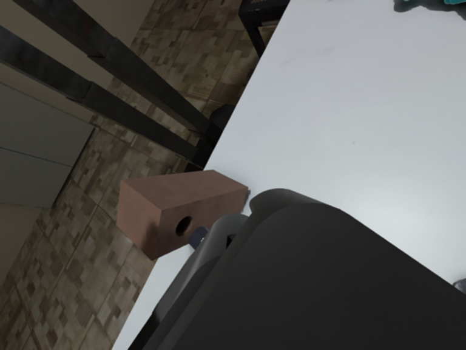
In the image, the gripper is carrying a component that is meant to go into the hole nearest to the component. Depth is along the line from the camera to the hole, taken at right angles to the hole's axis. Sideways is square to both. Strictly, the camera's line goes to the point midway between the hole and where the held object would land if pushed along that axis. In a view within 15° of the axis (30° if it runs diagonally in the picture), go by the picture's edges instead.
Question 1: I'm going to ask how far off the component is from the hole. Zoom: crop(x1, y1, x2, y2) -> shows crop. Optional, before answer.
crop(130, 180, 230, 280)
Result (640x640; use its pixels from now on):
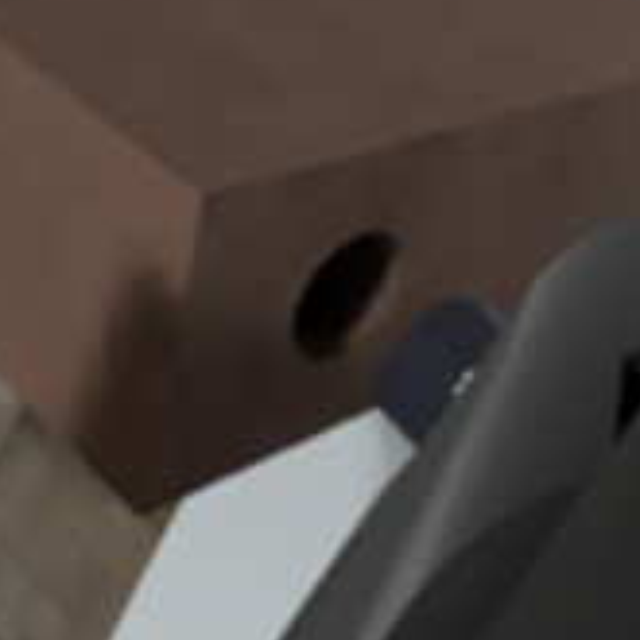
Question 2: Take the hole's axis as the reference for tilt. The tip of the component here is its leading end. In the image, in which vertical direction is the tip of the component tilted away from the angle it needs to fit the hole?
Up
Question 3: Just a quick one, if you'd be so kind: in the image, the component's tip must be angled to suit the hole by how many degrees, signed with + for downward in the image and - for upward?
+7°
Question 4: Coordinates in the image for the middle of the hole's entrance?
(351, 295)
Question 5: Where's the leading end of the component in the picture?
(426, 349)
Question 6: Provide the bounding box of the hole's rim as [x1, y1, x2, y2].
[292, 230, 406, 360]
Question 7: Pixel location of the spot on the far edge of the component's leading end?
(450, 366)
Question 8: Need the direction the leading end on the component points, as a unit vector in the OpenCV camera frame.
[-0.71, -0.51, 0.48]
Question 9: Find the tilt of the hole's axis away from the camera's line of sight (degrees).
55 deg
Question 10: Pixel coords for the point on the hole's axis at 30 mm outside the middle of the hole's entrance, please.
(566, 458)
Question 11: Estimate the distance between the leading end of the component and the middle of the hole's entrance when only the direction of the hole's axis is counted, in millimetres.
11 mm
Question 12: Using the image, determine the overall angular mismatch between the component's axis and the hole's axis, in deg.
9 deg
